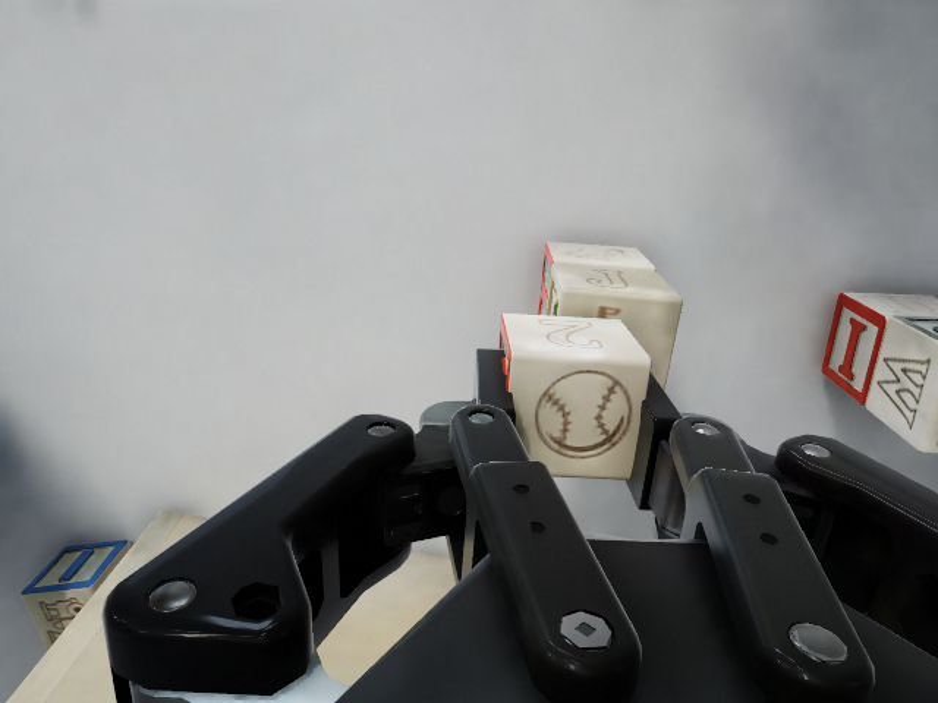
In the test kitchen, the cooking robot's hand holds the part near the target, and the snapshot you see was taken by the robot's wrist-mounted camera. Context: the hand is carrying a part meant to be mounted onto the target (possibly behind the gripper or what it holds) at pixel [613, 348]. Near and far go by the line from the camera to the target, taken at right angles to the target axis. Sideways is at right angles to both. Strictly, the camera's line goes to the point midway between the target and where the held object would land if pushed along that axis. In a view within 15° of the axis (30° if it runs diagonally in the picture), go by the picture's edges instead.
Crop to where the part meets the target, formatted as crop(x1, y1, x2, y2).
crop(330, 110, 730, 510)
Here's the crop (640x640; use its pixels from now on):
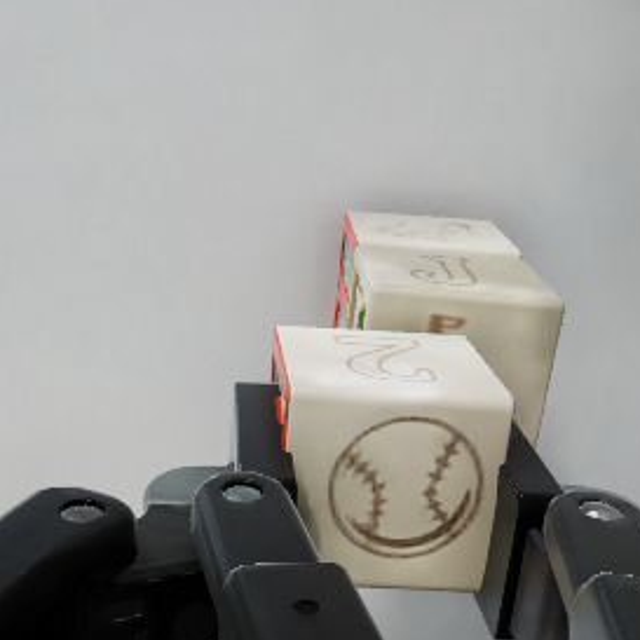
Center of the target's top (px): (454, 382)
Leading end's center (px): (359, 416)
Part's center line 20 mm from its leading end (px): (379, 466)
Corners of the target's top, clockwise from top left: (370, 284), (568, 302), (532, 474), (346, 457)
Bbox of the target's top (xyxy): [346, 284, 568, 474]
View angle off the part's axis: 23°
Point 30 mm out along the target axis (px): (491, 459)
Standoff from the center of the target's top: 2.5 mm
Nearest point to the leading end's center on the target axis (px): (456, 387)
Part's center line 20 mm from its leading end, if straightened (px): (372, 468)
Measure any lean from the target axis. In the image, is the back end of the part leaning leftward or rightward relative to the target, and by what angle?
Rightward, 3°
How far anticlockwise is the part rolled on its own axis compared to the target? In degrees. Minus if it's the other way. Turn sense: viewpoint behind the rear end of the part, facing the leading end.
+1
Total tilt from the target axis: 3°
